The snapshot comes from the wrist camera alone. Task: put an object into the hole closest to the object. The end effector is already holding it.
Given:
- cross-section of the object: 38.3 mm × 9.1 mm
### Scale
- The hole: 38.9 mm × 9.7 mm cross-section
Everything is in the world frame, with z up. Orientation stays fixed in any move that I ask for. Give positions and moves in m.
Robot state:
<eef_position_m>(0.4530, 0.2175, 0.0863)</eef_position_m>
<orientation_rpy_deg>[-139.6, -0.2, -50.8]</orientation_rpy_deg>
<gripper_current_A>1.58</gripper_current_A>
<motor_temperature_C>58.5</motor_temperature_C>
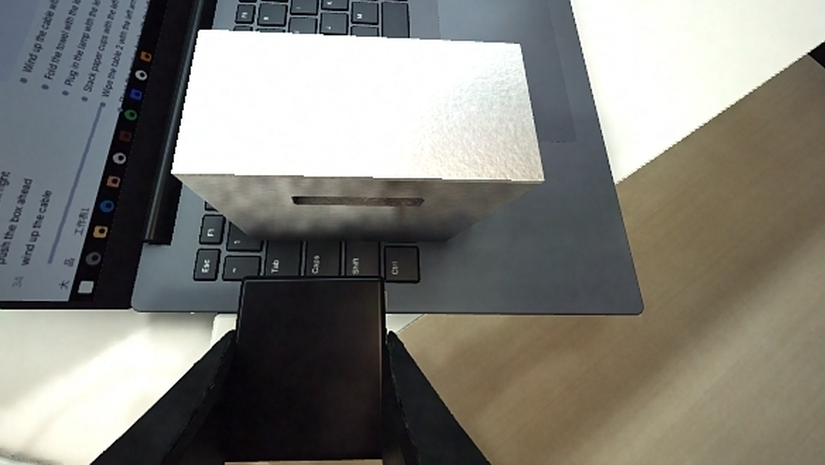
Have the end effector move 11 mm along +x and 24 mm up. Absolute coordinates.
(0.4640, 0.2175, 0.1103)
